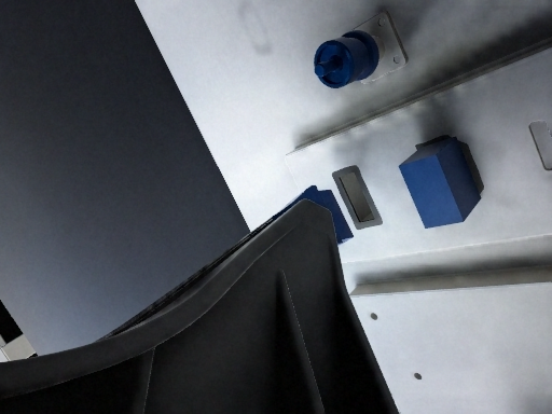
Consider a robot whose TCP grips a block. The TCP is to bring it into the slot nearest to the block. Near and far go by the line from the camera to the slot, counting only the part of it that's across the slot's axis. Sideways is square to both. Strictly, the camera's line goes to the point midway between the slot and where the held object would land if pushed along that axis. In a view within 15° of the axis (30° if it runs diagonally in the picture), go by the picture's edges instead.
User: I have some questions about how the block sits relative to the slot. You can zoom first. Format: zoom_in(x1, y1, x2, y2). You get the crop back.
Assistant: zoom_in(290, 150, 400, 260)
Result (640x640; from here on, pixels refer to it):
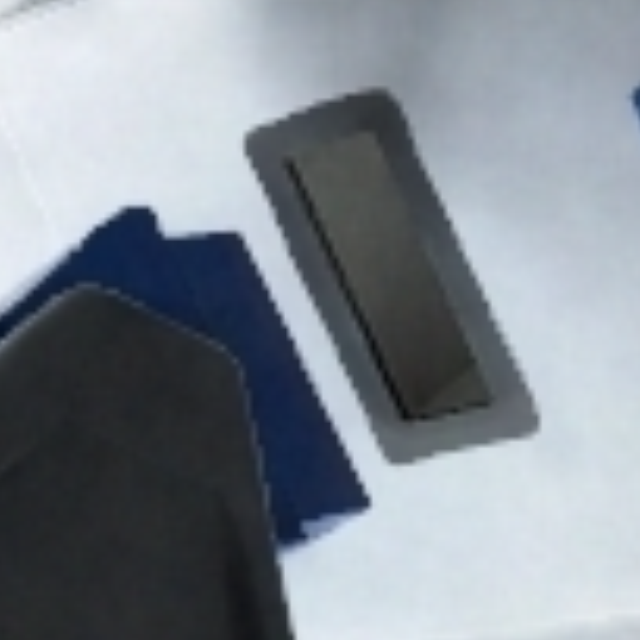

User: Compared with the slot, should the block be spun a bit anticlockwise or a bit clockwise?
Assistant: clockwise

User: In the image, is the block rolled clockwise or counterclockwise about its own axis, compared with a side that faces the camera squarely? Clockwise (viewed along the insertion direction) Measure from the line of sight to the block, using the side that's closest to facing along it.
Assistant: counterclockwise
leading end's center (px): [265, 391]
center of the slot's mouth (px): [387, 280]
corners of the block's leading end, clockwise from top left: [164, 281], [239, 229], [373, 507], [292, 553]
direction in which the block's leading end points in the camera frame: [0.68, -0.08, 0.73]
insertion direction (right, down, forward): [0.61, -0.42, 0.67]
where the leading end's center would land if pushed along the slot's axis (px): [386, 290]
